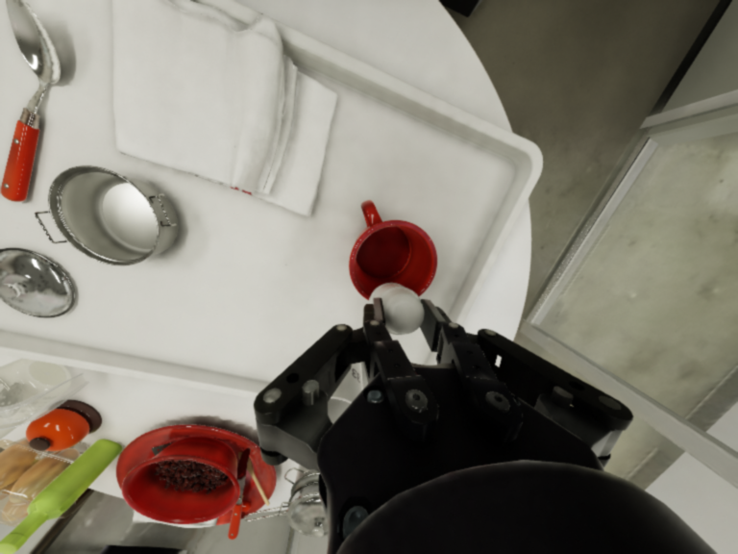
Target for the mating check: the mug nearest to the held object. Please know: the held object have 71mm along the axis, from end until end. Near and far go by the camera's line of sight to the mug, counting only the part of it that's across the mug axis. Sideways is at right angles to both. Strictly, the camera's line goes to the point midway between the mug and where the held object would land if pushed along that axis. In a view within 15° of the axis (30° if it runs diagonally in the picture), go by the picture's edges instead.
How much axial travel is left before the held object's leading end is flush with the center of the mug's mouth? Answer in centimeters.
Hard to tell at this size: about 0.9 to 3.2 cm. A closer look would help.
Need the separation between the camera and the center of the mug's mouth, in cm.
22.2 cm
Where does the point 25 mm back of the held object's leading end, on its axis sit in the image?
(395, 307)
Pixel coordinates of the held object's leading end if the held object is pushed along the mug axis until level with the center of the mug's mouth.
(388, 299)
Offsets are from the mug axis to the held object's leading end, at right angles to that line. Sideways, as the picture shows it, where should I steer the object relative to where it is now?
Further right
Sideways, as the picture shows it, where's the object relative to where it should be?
Too far left
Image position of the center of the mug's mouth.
(394, 266)
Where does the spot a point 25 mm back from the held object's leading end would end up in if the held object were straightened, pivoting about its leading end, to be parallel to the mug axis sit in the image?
(396, 317)
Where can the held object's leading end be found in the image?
(391, 305)
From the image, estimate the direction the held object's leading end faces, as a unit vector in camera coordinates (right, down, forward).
[-0.04, 0.05, 1.00]
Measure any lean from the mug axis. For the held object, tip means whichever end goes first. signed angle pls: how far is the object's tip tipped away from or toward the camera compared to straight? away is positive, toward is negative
+19°
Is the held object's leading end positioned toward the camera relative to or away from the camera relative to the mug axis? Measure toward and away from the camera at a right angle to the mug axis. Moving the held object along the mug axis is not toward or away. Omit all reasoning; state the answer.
Away
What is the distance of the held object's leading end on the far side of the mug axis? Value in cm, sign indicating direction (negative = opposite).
2.9
